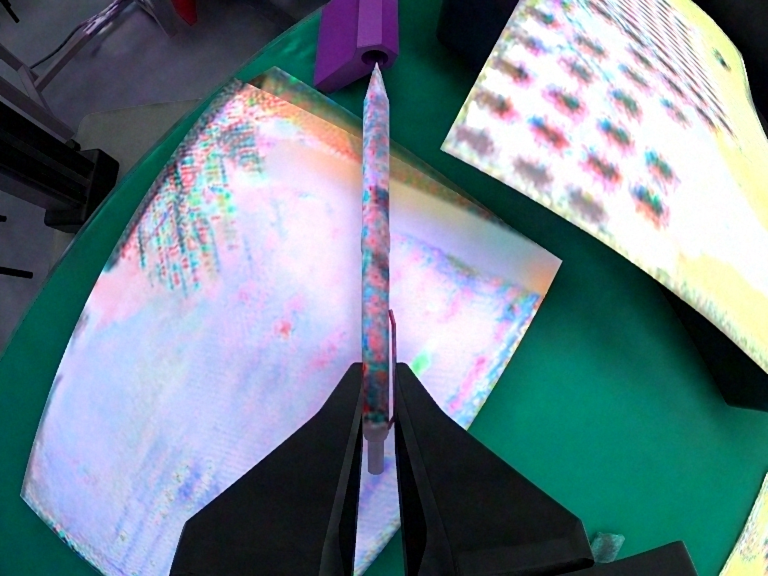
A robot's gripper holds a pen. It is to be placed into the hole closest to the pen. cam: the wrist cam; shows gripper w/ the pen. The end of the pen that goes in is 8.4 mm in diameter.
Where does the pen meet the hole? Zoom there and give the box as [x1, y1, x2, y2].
[330, 20, 430, 120]
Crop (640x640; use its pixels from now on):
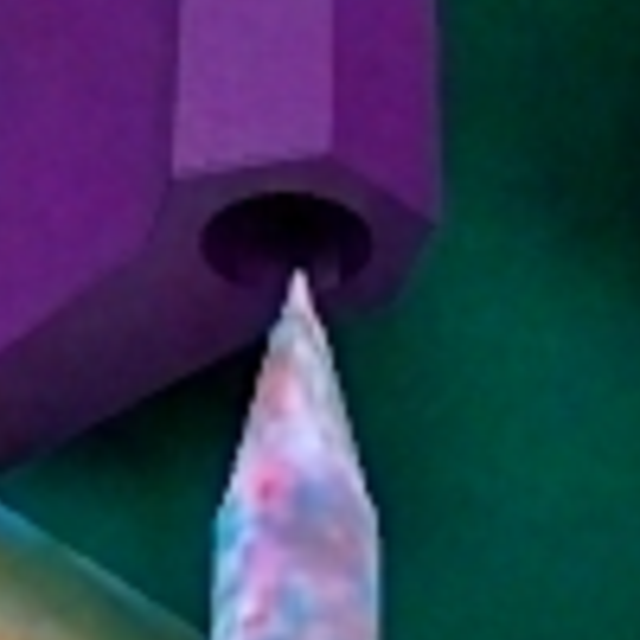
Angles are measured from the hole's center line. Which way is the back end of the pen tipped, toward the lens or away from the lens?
Away from the lens
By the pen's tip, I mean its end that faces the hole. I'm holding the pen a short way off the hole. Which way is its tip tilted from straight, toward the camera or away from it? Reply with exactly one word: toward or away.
toward
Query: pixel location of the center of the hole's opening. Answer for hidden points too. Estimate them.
(286, 244)
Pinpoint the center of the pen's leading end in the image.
(299, 275)
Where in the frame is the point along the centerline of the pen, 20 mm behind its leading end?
(298, 589)
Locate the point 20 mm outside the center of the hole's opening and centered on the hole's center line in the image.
(281, 539)
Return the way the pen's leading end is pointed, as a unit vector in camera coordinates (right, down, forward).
[0.00, -1.00, 0.03]
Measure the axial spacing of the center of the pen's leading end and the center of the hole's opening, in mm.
2.6 mm
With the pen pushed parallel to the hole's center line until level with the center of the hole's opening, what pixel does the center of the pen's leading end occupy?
(299, 240)
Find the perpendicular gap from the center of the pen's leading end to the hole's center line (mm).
0.8 mm
